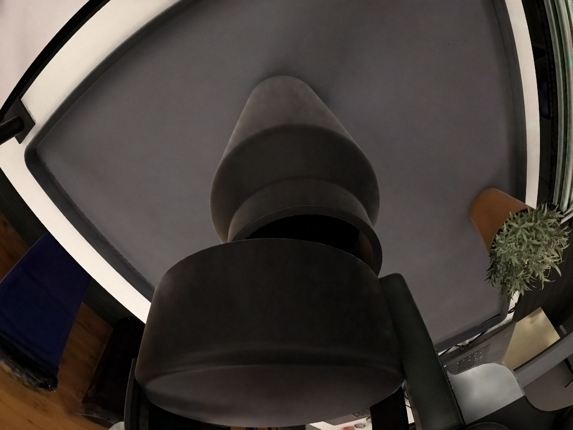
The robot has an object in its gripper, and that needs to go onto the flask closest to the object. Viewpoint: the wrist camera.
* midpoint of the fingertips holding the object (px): [276, 320]
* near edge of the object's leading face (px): [254, 236]
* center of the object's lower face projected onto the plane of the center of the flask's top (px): [269, 267]
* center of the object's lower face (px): [269, 319]
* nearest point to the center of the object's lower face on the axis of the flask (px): [311, 326]
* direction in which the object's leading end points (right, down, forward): [-0.07, -0.62, 0.78]
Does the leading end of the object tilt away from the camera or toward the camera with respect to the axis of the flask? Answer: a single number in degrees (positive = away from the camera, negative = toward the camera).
-5
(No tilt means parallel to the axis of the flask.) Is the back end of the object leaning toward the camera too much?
No
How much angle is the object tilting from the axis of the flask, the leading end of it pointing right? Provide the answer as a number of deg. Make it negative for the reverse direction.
-1
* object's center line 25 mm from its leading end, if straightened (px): [270, 411]
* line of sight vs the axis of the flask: 46°
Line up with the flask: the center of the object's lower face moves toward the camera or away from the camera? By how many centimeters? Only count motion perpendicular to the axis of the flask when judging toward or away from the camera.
away, 0.44 cm
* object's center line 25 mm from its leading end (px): [273, 413]
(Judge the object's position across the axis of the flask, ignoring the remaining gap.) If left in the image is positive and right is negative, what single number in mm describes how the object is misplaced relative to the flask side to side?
+11.0 mm
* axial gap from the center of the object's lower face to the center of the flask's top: 2.00 cm
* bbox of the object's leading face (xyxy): [154, 236, 382, 362]
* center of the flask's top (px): [304, 274]
